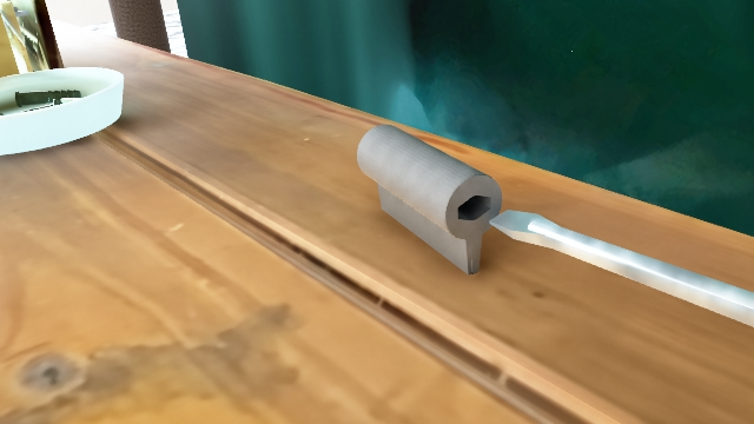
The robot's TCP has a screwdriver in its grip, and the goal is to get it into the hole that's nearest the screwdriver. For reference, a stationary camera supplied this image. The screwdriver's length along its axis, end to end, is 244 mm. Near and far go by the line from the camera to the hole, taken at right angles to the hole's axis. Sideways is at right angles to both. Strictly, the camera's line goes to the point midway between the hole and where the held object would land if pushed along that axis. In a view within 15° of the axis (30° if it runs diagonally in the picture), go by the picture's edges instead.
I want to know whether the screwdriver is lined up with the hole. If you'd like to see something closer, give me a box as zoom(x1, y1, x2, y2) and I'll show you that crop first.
zoom(400, 140, 560, 300)
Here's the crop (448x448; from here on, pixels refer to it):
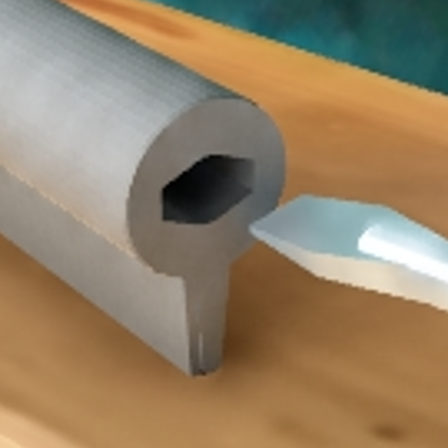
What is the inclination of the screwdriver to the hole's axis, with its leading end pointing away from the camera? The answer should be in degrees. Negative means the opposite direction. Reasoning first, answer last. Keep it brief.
If it were straight, the screwdriver would be seen about 45° from end-on
It's seen about 40° from end-on
Its tail end leans 45 - 40 = 5° closer to the camera, so its leading end points farther from the camera
Answer: +5
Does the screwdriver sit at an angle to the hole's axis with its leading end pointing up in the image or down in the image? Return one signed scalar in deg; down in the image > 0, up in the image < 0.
+7
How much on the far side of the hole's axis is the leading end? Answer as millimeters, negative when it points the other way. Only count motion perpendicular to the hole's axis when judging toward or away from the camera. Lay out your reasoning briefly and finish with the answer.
Leading end at (277, 214), hole at (208, 190)
Gap along the axis ≈ 0.3 mm
Pushed straight in, it lands at (275, 213)
Its miss has a component of 69.0 px farther from the camera
Scale that way ≈ 7.14 px/mm
Offset = 69.0 / 7.14 = 9.7 mm
Answer: +9.7
